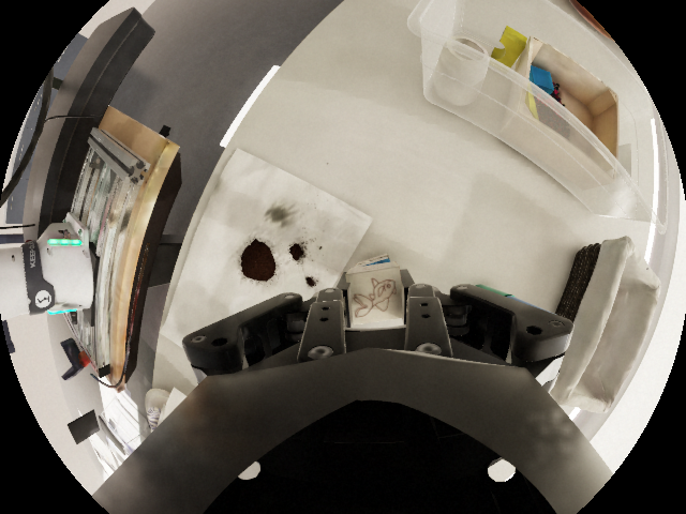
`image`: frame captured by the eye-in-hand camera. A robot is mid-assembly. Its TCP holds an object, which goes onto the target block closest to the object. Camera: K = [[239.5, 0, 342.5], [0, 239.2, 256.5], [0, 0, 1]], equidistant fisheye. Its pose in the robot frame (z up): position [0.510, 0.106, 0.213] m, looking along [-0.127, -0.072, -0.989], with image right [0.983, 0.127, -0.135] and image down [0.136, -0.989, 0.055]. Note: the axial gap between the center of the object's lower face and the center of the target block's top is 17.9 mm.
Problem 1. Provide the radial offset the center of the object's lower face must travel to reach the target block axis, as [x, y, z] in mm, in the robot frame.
[0.1, -0.2, 0.0]
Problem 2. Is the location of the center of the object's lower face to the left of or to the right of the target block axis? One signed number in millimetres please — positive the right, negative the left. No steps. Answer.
0
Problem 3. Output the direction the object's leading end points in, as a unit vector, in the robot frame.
[-0.01, 0.02, -1.00]
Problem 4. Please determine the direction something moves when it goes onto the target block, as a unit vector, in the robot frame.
[0.00, 0.00, -1.00]
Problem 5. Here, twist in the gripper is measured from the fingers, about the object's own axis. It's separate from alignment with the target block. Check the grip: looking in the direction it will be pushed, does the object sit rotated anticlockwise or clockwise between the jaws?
It sits rotated anticlockwise between the jaws.
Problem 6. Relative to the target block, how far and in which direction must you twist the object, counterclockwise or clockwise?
Twist it 8.4° counterclockwise.
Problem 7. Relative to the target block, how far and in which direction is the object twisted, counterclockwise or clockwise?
It's twisted 8.4° clockwise.
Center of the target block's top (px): (376, 282)
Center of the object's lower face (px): (375, 286)
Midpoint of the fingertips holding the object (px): (376, 286)
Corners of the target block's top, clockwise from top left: (351, 269), (389, 257), (400, 294), (362, 306)
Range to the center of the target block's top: 17.9 cm
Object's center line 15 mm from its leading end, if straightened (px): (376, 290)
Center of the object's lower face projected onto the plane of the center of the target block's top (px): (375, 282)
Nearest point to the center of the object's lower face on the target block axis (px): (376, 286)
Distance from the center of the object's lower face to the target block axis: 0 mm
